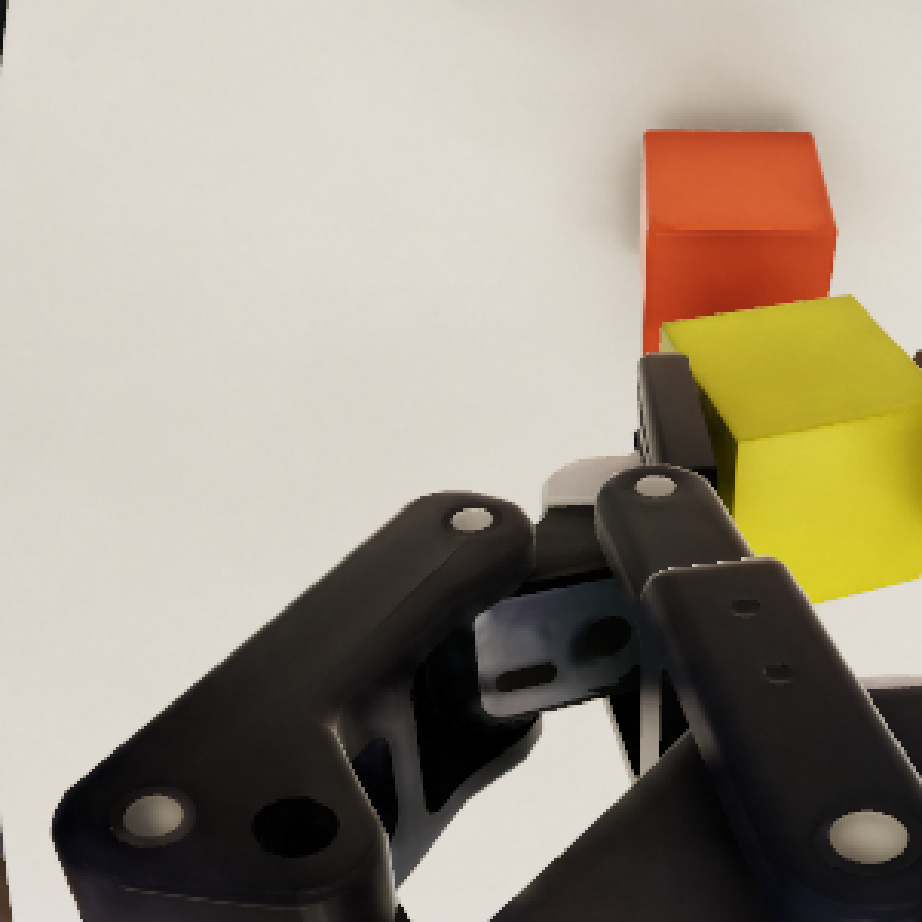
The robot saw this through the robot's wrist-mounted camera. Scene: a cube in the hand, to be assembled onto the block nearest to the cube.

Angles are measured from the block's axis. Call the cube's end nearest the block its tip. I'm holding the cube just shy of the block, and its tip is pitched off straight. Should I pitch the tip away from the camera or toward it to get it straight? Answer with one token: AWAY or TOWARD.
TOWARD
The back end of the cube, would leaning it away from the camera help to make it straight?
Yes
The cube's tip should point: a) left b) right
b
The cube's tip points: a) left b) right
a
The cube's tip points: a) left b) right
a
